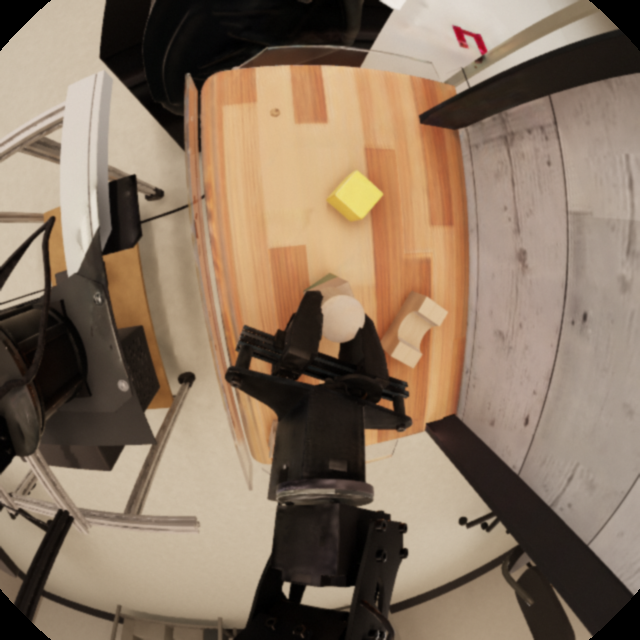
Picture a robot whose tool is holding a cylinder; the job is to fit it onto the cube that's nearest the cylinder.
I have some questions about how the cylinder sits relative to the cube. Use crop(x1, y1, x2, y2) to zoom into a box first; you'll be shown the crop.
crop(280, 260, 390, 370)
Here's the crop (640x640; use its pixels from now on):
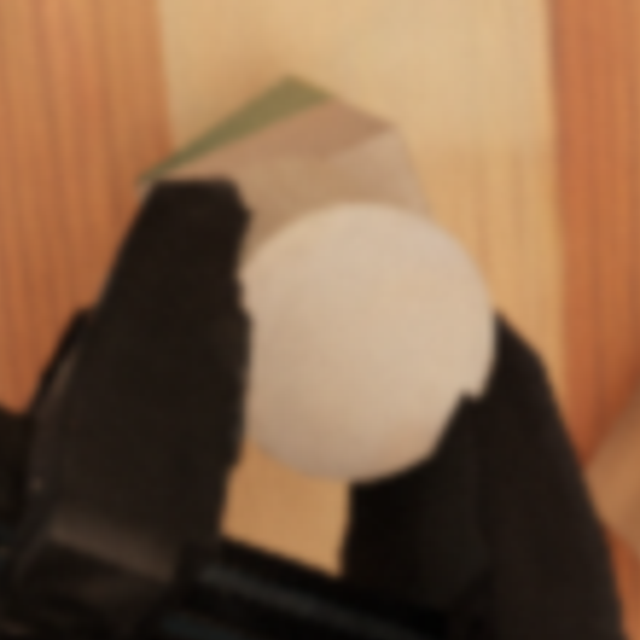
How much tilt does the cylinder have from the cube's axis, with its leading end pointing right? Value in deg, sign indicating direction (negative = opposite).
-1
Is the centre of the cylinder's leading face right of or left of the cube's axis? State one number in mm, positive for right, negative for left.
-6
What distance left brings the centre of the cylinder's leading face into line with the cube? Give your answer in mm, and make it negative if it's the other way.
-6
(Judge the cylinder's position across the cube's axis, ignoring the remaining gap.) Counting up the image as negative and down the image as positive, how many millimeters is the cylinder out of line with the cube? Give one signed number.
-2 mm
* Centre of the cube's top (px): [334, 293]
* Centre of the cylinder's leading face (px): [289, 278]
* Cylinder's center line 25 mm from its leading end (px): [346, 333]
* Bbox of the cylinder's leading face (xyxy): [167, 156, 407, 396]
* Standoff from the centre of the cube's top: 1 mm
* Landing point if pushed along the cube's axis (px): [287, 275]
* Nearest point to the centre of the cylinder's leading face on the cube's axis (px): [337, 296]
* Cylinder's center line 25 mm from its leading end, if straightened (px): [343, 333]
